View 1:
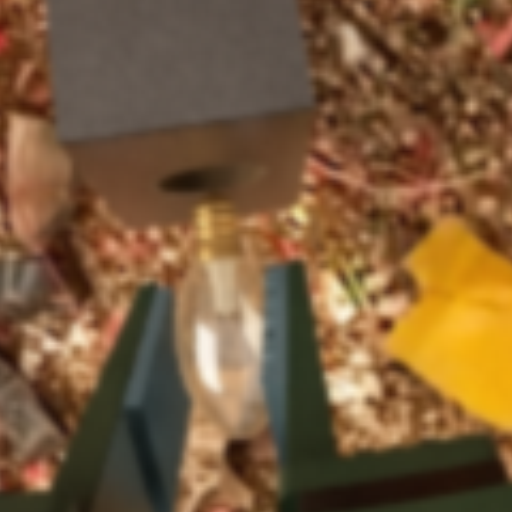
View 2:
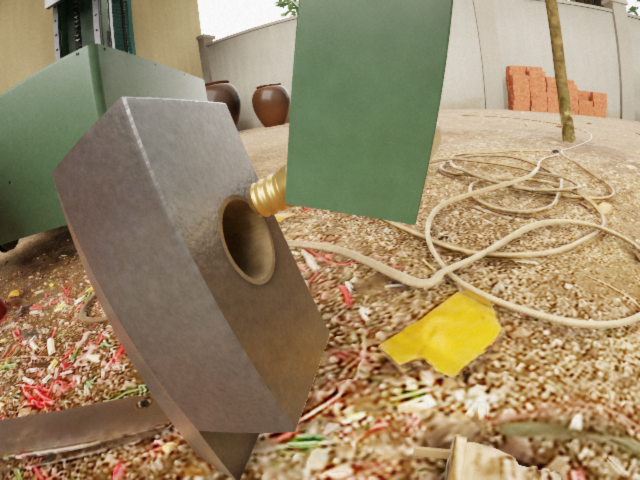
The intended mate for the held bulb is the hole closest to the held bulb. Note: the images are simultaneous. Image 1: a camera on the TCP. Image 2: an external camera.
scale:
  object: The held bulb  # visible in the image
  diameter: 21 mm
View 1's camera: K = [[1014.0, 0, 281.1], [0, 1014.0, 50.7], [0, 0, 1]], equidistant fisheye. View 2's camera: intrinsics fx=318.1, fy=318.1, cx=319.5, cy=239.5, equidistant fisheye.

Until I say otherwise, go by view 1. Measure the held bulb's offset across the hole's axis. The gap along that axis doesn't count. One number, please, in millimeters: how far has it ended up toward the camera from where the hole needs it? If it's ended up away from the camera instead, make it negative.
+8 mm
